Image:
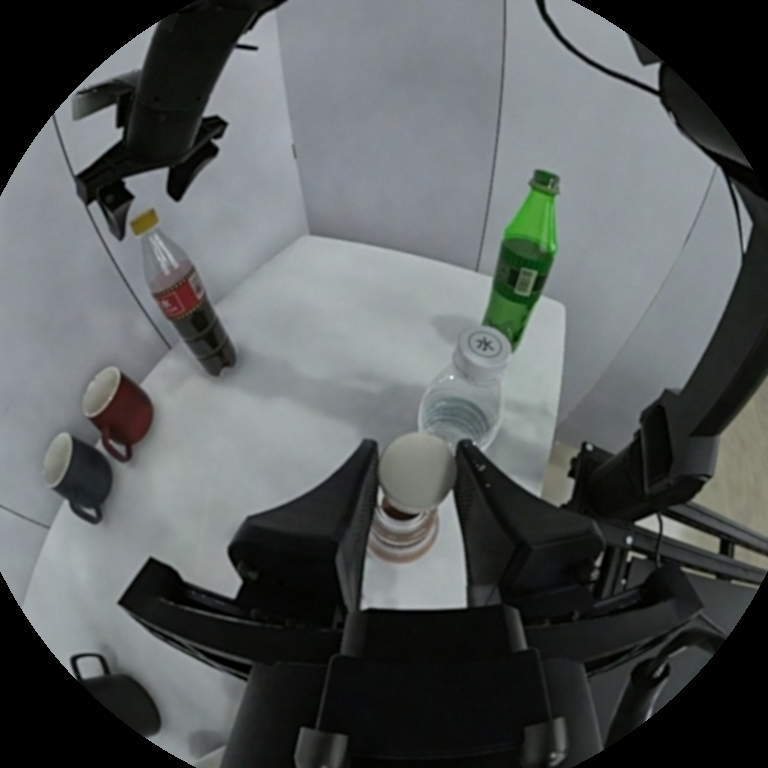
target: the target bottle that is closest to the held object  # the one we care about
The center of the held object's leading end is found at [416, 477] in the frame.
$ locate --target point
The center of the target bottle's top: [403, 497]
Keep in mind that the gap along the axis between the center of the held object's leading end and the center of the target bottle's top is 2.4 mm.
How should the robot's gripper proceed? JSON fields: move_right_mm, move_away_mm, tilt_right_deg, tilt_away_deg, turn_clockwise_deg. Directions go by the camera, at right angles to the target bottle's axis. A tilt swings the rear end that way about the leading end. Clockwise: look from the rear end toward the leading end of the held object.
{"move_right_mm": -3.9, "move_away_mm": -9.4, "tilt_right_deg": 1, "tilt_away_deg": 3, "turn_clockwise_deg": 0}
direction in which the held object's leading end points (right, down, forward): [0.06, 0.53, 0.84]
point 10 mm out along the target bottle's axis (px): [403, 492]
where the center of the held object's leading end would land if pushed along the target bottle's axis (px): [415, 479]
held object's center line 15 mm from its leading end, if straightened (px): [418, 466]
